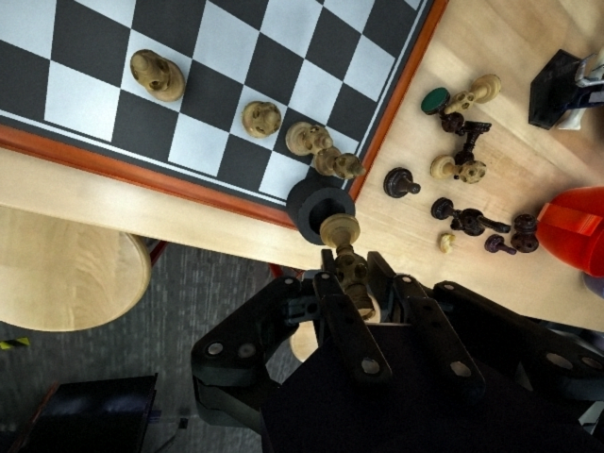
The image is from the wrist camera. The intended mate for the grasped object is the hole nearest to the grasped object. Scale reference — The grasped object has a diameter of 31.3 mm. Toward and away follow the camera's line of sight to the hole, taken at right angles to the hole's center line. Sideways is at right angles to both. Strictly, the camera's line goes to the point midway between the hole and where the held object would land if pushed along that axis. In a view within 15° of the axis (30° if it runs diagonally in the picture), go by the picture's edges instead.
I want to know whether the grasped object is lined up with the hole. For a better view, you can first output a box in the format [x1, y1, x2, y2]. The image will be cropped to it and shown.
[280, 170, 470, 360]
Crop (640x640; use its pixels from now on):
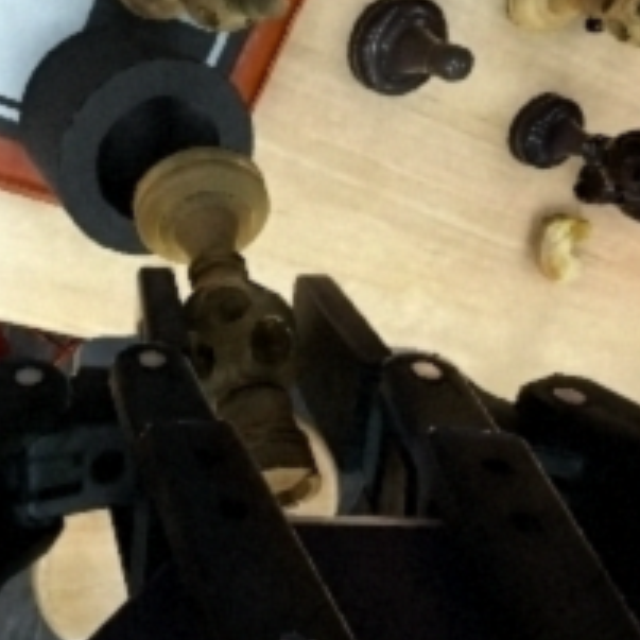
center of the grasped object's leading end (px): (197, 194)
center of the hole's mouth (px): (159, 161)
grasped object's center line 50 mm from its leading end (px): (244, 369)
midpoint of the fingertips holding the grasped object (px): (229, 310)
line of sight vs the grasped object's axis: 43°
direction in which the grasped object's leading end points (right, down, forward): [-0.07, -0.66, 0.75]
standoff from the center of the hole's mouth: 24.9 mm
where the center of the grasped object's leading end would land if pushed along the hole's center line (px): (157, 159)
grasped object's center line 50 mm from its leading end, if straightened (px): (313, 296)
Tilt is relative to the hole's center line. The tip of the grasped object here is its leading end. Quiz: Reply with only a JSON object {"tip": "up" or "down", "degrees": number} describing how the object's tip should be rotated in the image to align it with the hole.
{"tip": "down", "degrees": 22}
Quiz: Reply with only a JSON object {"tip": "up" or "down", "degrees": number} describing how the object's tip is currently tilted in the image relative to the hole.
{"tip": "up", "degrees": 22}
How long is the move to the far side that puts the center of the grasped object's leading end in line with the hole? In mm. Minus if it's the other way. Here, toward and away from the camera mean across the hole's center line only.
0.7
